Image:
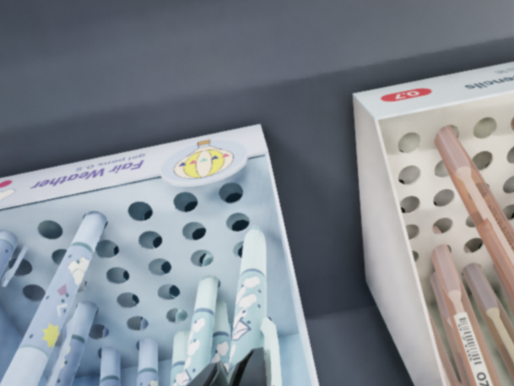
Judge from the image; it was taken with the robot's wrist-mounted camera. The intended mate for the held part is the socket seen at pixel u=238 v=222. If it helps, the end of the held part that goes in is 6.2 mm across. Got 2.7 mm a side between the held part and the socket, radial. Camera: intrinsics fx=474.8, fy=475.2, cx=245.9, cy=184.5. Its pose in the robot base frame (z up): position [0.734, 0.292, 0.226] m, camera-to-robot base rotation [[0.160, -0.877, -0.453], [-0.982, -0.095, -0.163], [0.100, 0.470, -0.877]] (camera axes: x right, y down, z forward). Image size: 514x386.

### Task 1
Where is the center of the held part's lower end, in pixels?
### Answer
[255, 226]
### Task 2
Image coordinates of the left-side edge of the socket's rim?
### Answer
[226, 224]
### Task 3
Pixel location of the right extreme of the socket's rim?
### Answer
[249, 220]
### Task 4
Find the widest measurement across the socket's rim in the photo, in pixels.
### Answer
24
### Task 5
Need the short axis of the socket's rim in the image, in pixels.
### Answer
20
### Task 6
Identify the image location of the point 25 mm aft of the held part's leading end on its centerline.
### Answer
[254, 250]
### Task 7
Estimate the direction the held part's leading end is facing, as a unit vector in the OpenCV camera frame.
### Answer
[0.04, -0.34, 0.94]
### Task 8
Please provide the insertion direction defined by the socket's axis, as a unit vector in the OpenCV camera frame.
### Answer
[-0.10, -0.47, 0.88]
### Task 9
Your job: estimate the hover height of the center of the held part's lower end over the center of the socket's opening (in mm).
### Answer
3.5
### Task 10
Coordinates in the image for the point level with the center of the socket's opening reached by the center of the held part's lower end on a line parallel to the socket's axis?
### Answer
[254, 222]
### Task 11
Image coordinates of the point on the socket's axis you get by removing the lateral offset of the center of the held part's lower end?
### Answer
[238, 226]
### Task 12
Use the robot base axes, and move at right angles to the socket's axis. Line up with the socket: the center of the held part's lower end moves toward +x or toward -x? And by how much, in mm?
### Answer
1.0 mm -x
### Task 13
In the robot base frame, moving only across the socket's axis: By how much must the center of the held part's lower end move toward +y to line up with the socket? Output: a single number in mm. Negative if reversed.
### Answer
8.3
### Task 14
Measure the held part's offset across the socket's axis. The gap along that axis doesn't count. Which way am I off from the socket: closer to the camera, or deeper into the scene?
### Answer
Deeper into the scene.
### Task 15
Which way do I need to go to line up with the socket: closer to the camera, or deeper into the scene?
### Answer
Closer to the camera.
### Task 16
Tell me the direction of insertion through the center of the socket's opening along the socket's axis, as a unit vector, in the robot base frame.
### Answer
[0.00, 0.00, -1.00]
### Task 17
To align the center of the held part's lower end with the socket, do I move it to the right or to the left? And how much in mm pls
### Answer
8.2 mm left
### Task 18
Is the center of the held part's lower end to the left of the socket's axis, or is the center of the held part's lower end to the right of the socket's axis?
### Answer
right
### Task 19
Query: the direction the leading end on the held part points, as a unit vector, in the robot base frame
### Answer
[-0.12, -0.16, -0.98]
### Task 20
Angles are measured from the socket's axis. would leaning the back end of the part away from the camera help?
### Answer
yes
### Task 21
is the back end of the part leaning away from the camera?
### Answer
no
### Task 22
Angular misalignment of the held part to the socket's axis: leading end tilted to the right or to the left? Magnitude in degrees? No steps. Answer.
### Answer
7° right
